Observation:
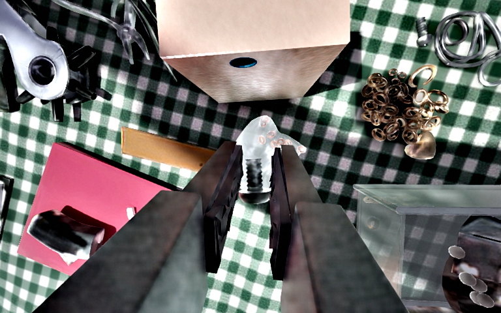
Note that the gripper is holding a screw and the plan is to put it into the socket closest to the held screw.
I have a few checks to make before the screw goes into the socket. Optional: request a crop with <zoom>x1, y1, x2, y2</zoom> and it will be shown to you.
<zoom>140, 10, 360, 230</zoom>
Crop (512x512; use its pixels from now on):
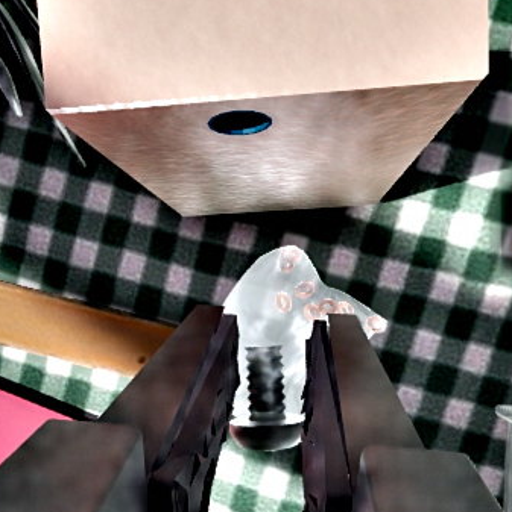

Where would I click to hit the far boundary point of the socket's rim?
[240, 134]

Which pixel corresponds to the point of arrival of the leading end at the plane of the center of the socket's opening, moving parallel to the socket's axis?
[254, 132]

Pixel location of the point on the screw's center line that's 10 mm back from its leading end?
[267, 410]

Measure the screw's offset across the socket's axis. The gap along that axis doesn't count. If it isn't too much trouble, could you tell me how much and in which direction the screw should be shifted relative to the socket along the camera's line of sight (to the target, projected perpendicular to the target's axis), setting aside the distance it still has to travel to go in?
4 mm toward the camera

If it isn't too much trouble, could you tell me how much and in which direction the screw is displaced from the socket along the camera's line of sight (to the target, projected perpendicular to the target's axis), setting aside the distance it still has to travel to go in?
4 mm away from the camera

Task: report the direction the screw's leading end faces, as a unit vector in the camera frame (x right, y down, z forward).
[-0.05, -1.00, 0.01]

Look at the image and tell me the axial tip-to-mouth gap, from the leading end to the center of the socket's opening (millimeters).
33

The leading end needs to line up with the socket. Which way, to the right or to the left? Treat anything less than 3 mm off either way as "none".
none

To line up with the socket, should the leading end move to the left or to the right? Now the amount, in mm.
2 mm left

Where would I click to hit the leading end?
[263, 346]

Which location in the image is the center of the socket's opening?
[240, 123]
